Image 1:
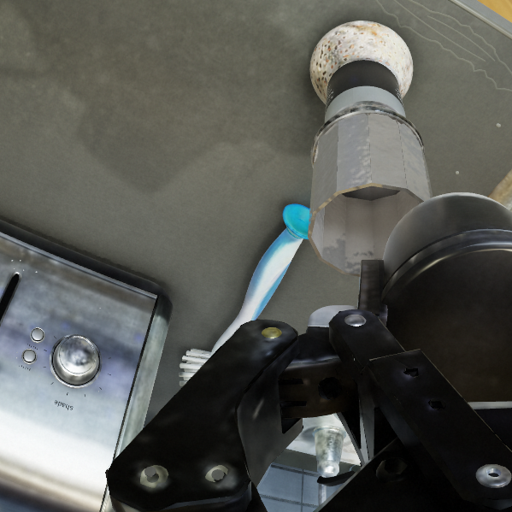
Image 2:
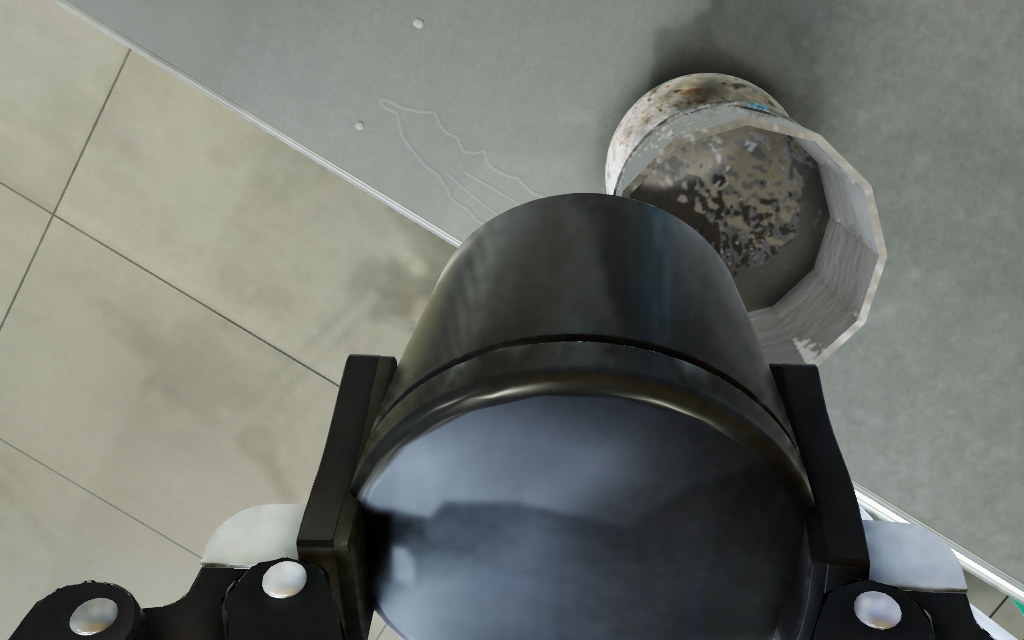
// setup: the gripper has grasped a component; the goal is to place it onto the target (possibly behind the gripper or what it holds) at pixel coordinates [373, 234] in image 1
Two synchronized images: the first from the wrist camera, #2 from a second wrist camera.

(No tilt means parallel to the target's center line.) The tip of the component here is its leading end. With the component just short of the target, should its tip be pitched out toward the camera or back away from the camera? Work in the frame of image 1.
Out toward the camera

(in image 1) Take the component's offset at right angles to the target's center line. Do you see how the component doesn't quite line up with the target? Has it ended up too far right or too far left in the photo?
It's ended up too far right.

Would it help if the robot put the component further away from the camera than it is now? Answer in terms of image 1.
Yes

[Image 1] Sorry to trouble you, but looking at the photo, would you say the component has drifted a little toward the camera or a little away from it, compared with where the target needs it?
toward

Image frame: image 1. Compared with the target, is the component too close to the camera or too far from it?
Too close
